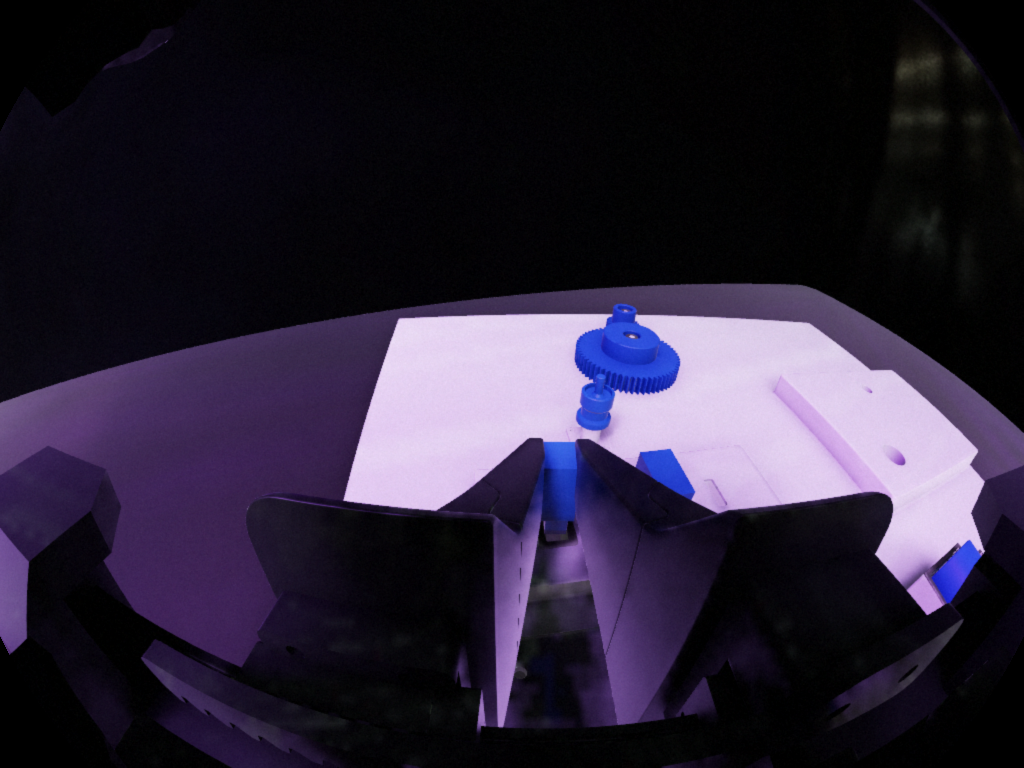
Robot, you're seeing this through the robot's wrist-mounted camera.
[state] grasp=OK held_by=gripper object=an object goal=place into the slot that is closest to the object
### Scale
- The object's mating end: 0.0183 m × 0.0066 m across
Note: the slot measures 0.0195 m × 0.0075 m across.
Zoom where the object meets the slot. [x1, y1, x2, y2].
[450, 390, 630, 570]
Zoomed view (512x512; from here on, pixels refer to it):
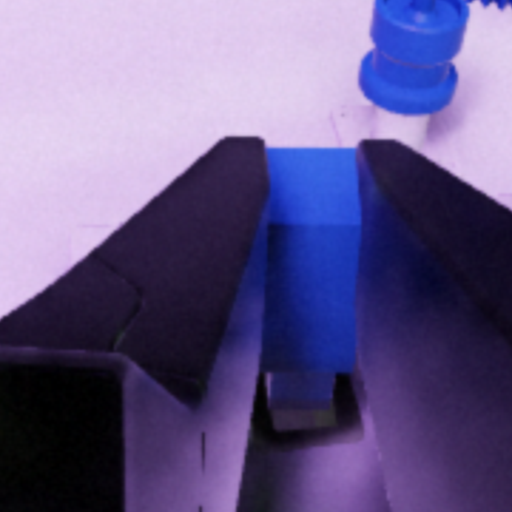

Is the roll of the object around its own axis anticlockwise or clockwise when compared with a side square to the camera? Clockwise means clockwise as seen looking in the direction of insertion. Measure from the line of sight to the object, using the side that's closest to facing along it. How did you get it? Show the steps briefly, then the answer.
Across its leading end, its midline runs from (265, 340) to (325, 340)
Square to the camera, that would run from (266, 336) to (324, 343)
So it's rolled about 8° anticlockwise
So: anticlockwise

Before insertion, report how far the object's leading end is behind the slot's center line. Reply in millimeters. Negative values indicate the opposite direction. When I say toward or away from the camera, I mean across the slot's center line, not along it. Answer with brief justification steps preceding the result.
Leading end at (295, 340), slot at (292, 361)
Gap along the axis ≈ 6.3 mm
Pushed straight in, it lands at (289, 374)
Its miss has a component of 13.4 px toward the viewer
Scale that way ≈ 6.77 px/mm
Offset = 13.4 / 6.77 = 2.0 mm
So: -2.0

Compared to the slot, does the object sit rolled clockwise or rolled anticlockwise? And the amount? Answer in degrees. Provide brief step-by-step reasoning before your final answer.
Across its leading end, its midline runs from (265, 340) to (325, 340)
Matched to the slot, that would run from (266, 343) to (324, 336)
So it's rolled about 8° clockwise
So: clockwise, 8°

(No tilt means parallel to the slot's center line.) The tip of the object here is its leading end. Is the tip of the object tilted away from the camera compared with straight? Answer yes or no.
yes

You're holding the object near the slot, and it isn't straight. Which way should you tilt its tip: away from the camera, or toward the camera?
toward

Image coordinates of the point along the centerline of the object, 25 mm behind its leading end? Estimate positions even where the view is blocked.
(314, 192)

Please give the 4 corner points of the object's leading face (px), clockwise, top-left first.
(264, 275), (320, 275), (329, 410), (267, 410)

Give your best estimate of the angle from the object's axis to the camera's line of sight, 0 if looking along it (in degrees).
34°

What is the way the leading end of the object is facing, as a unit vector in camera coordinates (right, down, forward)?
[0.01, 0.79, 0.61]

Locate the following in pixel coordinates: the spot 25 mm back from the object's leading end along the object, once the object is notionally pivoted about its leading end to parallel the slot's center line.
(321, 176)

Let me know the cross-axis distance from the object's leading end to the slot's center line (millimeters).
2.0 mm
